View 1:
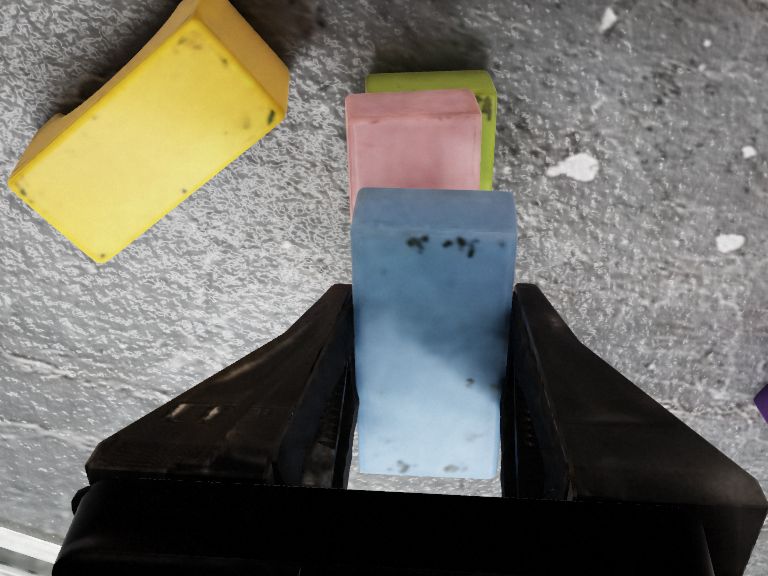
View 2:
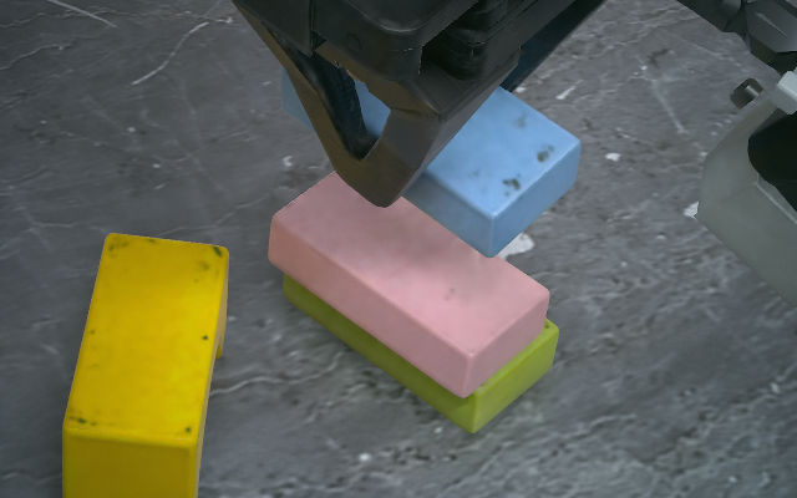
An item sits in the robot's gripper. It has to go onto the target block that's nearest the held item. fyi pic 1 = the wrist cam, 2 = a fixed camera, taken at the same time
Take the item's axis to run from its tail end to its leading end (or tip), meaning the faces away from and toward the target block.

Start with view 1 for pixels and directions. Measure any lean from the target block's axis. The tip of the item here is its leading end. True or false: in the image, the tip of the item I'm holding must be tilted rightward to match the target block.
False
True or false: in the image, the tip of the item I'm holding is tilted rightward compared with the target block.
True
